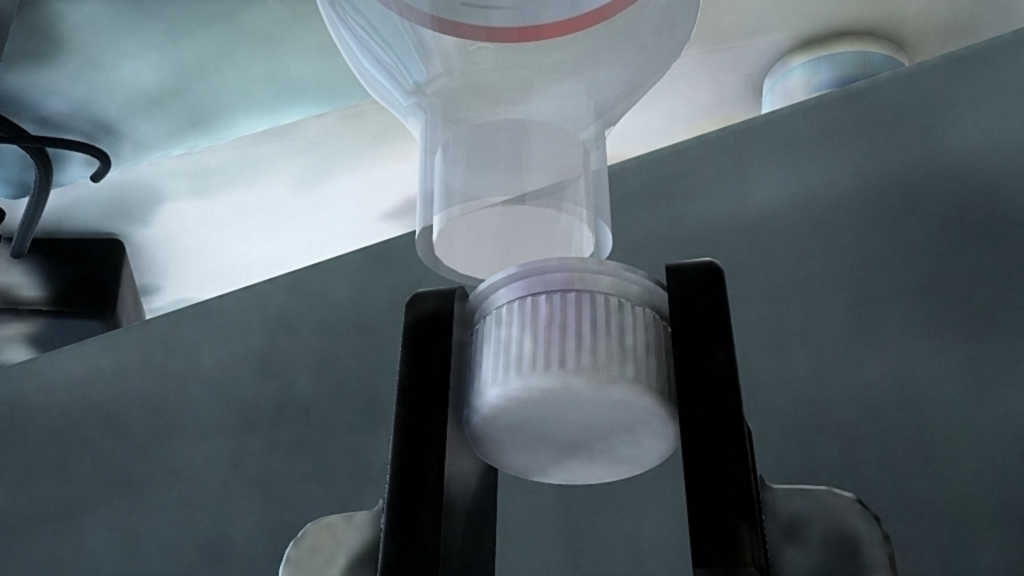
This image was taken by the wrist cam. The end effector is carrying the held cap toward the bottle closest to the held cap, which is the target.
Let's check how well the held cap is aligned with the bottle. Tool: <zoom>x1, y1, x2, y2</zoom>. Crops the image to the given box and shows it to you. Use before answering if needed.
<zoom>320, 90, 800, 570</zoom>
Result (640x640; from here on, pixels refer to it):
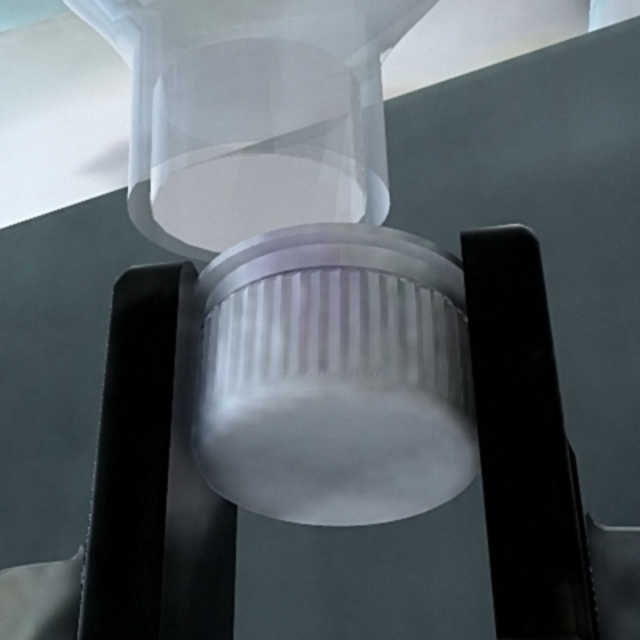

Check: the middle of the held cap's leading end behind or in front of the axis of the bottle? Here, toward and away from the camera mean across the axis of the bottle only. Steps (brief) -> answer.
Leading end at (336, 308), bottle at (258, 209)
Gap along the axis ≈ 14.3 mm
Pushed straight on, it lands at (329, 175)
Its miss has a component of 31.2 px toward the viewer
Scale that way ≈ 4.83 px/mm
Offset = 31.2 / 4.83 = 6.5 mm
So: In front

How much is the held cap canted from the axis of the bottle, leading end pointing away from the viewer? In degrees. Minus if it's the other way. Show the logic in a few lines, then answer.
If it were straight, the held cap would be seen about 66° from end-on
It's seen about 55° from end-on
Its rear end leans 66 - 55 = 11° toward the viewer, so its leading end points away from the viewer
So: 11

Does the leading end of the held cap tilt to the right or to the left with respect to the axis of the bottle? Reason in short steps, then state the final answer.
Leading end at (336, 308)
10 mm back along its center line: (335, 401)
If it were straight, that would be at (340, 410)
The difference has a component of 5.2 px to the left
At about 11.22 px/mm, that's 5.2 / 11.22 = 0.5 mm
Its rear end leans asin(0.5 / 10) = 3° that way, so its leading end points to the right
So: Right

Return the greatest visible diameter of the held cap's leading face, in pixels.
294 px

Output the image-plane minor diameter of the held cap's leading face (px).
167 px

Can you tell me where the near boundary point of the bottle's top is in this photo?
(254, 153)

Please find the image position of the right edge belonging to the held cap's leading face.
(483, 309)

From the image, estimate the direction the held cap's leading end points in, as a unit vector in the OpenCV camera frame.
[0.04, -0.80, 0.59]

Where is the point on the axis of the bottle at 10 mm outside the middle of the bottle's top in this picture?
(260, 297)
